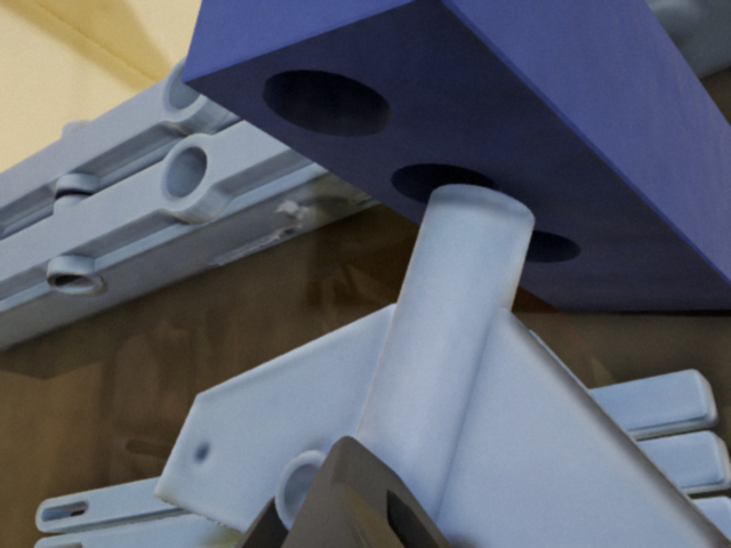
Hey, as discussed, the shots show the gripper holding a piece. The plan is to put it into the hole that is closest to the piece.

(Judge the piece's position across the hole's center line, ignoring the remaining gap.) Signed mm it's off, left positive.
-8 mm
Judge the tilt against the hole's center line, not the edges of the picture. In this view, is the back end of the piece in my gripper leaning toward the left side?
Yes
